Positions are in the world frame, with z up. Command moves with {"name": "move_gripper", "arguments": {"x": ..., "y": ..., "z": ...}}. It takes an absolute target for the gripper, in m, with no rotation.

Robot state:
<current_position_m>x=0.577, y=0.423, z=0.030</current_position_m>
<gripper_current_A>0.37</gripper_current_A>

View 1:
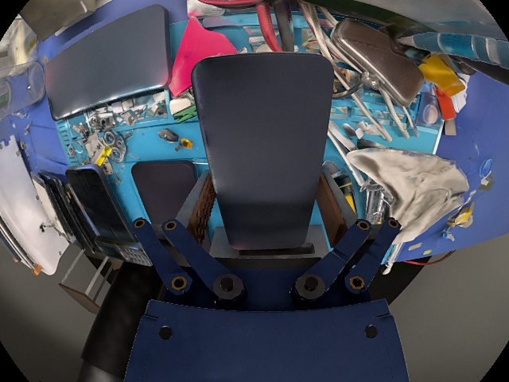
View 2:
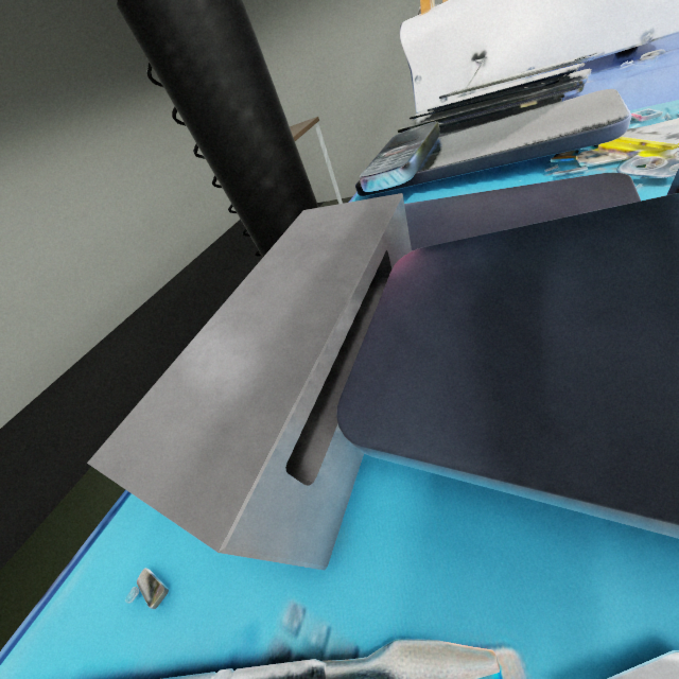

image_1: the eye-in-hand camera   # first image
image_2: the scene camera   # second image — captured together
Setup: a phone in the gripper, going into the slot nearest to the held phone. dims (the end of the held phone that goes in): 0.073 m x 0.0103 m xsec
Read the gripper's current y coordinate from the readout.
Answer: 0.423 m
